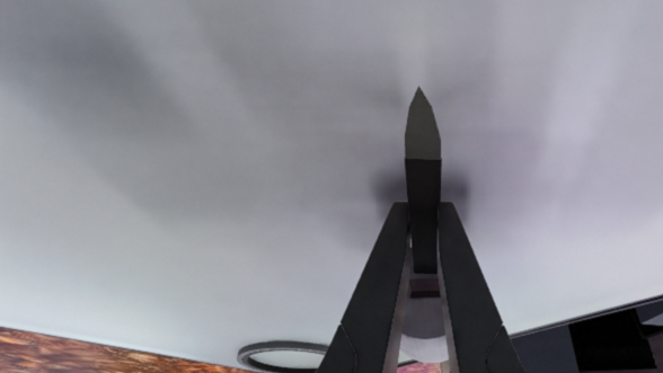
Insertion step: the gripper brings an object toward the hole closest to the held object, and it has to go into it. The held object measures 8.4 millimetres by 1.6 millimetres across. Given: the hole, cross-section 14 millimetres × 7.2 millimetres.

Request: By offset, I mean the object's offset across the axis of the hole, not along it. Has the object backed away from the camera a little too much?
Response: Yes

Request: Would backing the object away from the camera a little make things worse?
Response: Yes

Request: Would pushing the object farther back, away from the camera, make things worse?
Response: Yes

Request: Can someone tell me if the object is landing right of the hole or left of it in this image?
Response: It's landing right of it.

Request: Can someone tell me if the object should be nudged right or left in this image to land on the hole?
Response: It should be nudged left.

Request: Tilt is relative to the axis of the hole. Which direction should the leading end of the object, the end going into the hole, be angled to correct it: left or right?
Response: right

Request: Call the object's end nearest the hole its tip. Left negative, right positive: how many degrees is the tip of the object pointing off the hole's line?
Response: -4°

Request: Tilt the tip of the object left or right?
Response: Right
